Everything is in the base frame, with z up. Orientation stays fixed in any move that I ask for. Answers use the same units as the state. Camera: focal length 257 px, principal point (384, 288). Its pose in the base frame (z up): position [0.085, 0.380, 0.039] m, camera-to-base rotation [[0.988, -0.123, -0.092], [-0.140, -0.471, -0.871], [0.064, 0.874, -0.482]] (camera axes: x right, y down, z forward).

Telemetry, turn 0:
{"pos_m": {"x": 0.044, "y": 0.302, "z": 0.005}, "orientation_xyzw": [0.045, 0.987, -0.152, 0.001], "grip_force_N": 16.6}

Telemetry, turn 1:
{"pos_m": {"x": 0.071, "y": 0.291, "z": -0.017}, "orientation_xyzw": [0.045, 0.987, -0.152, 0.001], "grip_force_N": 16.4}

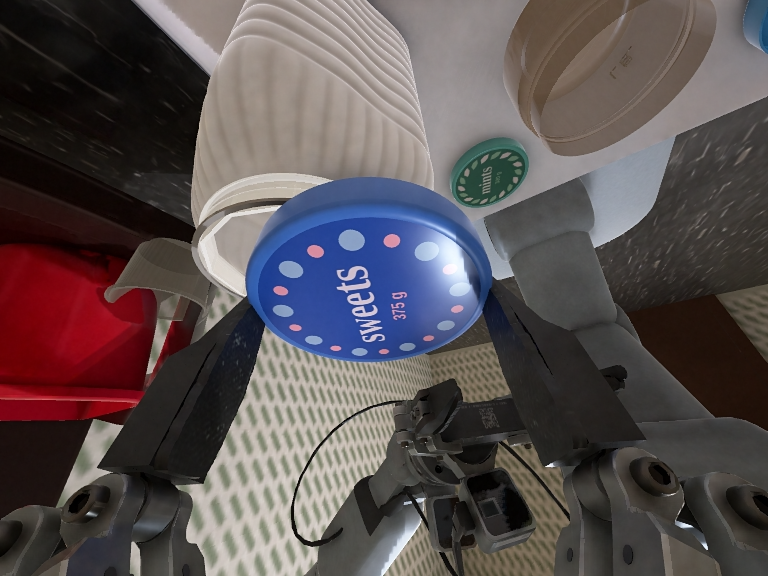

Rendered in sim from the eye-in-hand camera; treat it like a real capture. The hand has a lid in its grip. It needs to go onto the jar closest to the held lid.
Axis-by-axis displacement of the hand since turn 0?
{"x": 0.027, "y": -0.011, "z": -0.022}
